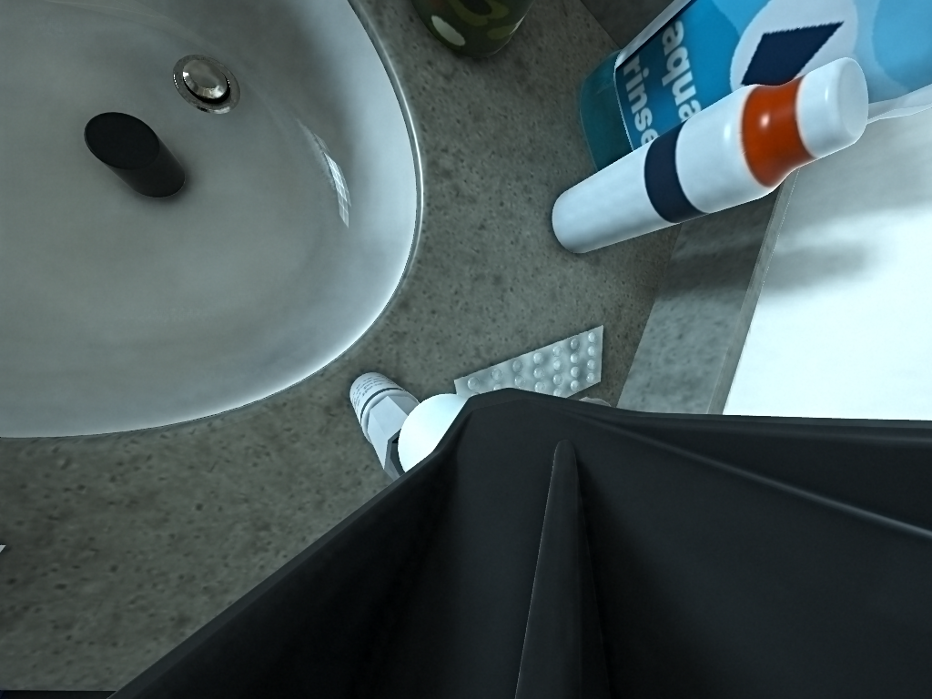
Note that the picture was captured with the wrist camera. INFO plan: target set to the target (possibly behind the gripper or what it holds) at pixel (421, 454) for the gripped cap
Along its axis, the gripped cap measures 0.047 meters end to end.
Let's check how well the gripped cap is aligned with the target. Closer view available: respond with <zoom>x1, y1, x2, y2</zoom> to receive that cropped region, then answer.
<zoom>350, 330, 570, 550</zoom>
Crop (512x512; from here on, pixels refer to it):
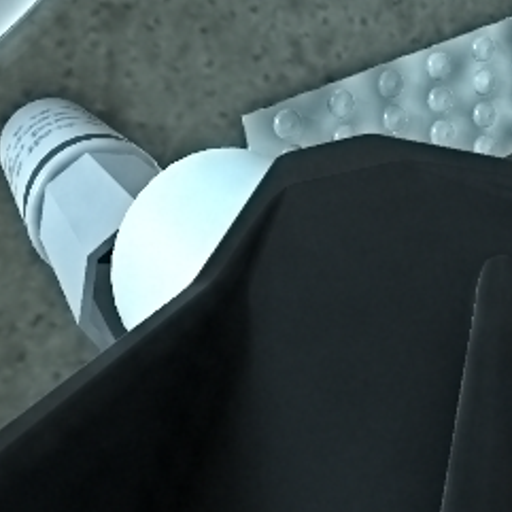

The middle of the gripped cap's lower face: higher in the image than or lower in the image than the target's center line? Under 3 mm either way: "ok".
higher

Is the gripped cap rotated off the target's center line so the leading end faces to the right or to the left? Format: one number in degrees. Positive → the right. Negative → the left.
-6

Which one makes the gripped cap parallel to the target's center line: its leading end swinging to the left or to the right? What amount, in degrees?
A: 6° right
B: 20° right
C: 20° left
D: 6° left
A

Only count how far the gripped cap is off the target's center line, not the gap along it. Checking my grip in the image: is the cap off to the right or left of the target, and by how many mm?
Right, 5 mm

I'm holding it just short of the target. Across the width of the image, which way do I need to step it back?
To the left.
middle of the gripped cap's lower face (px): (210, 249)
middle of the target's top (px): (164, 289)
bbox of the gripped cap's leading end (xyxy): [108, 146, 300, 353]
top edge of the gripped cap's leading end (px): (212, 145)
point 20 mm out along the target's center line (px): (211, 348)
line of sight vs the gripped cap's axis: 33°
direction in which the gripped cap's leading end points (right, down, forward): [-0.49, -0.10, 0.86]
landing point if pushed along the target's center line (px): (201, 241)
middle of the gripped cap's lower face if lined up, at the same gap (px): (172, 299)
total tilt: 7°
